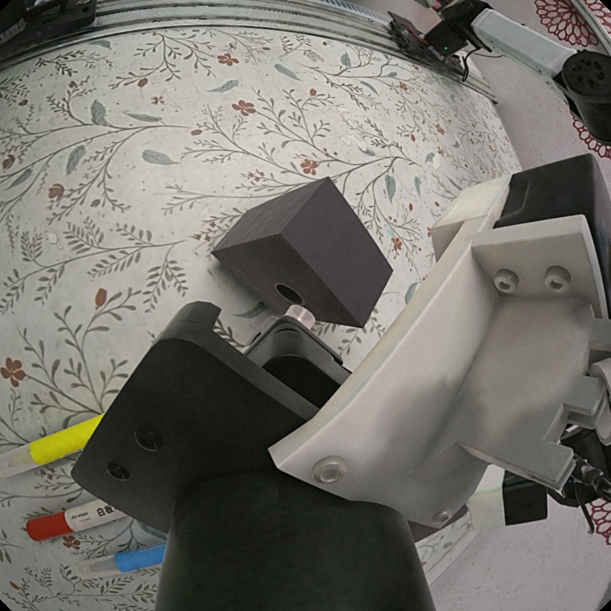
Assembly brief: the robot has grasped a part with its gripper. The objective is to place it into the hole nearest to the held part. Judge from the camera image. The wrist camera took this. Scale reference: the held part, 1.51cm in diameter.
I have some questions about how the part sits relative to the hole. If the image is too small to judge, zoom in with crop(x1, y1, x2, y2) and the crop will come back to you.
crop(250, 250, 350, 350)
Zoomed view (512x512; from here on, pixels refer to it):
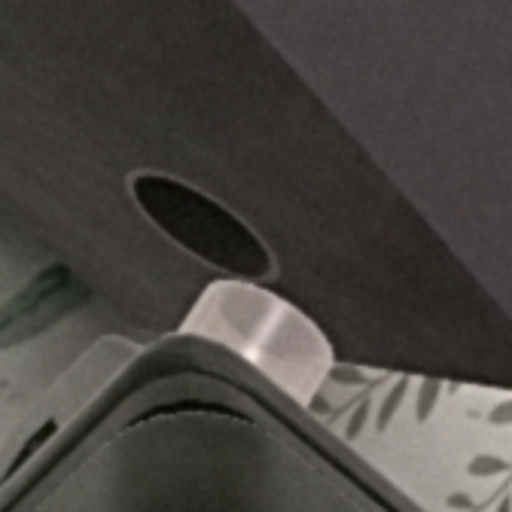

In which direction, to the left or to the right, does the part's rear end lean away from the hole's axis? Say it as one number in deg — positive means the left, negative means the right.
-0.2

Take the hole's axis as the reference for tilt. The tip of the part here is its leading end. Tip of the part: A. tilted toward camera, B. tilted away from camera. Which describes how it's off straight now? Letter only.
B

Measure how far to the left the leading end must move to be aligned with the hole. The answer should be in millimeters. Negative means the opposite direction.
11.4

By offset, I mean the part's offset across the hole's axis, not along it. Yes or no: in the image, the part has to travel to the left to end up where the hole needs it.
Yes

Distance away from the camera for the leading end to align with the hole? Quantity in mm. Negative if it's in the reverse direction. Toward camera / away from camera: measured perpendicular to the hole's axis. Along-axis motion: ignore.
-5.2

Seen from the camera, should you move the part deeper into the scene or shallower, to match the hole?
Shallower

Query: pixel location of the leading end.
(269, 326)

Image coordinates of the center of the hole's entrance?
(201, 227)

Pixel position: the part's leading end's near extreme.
(288, 302)

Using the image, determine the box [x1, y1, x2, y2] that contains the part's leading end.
[206, 278, 333, 371]

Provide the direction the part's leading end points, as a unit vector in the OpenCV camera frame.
[0.49, -0.76, 0.43]

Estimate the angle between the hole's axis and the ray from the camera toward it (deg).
70.6

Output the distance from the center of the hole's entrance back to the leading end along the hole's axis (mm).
3.0

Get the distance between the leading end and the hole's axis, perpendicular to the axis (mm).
12.5
